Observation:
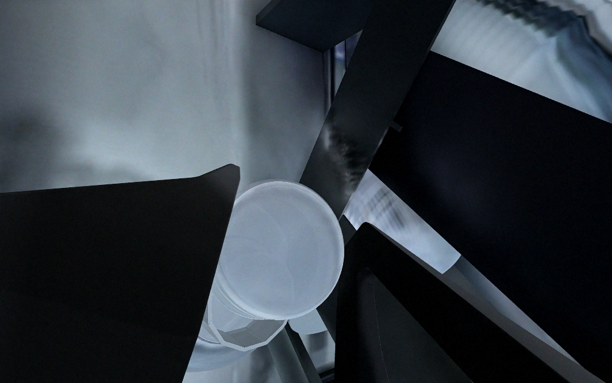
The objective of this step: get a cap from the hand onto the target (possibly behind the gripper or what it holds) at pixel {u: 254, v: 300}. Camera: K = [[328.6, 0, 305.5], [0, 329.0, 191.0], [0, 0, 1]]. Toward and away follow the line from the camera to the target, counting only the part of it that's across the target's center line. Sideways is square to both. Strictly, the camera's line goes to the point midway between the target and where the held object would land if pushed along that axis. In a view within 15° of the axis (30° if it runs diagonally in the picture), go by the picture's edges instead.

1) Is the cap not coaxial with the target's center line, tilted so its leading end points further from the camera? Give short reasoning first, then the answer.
Leading end at (267, 251)
20 mm back along its center line: (288, 246)
If it were straight, that would be at (301, 259)
The difference has a component of 15.6 px nearer to the camera
At about 2.94 px/mm, that's 15.6 / 2.94 = 5.3 mm
Its tail end leans asin(5.3 / 20) = 15° that way, so its leading end points further from the camera
So: Yes

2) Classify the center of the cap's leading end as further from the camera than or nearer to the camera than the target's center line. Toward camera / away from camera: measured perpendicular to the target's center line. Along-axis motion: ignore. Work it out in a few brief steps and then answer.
Leading end at (267, 251), target at (254, 300)
Gap along the axis ≈ 14.5 mm
Pushed straight on, it lands at (248, 246)
Its miss has a component of 26.1 px nearer to the camera
Scale that way ≈ 2.37 px/mm
Offset = 26.1 / 2.37 = 11.0 mm
So: Nearer

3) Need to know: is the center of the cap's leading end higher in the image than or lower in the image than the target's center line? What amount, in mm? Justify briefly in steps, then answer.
Leading end at (267, 251), target at (254, 300)
Gap along the axis ≈ 14.5 mm
Pushed straight on, it lands at (248, 246)
Its miss has a component of 47.2 px toward the top of the picture
Scale that way ≈ 2.81 px/mm
Offset = 47.2 / 2.81 = 16.8 mm
So: Higher, 16.8 mm

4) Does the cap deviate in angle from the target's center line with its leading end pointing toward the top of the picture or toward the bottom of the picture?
Down
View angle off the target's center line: 31 degrees
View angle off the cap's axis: 17 degrees
